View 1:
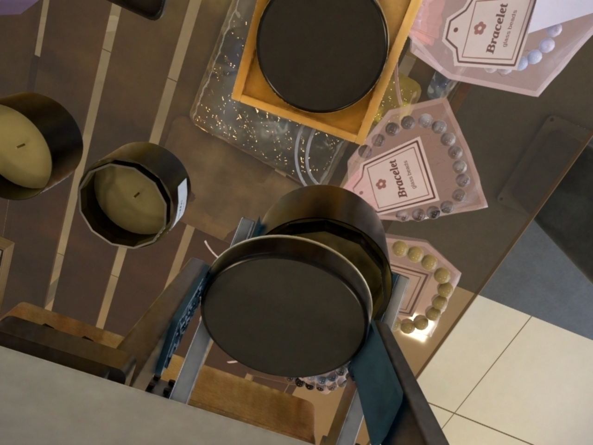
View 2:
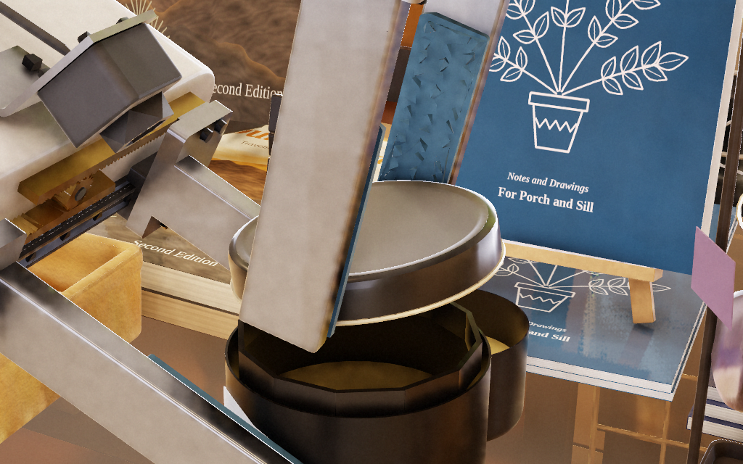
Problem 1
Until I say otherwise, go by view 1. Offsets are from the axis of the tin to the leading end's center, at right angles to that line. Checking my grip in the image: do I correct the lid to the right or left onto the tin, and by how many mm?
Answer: Right, 11.2 mm
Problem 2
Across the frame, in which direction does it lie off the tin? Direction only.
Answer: left
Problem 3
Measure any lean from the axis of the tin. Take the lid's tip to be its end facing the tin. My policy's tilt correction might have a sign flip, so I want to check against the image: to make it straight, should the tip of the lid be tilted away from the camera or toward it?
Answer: The tip should be tilted away from the camera.
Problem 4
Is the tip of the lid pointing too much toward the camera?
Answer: Yes
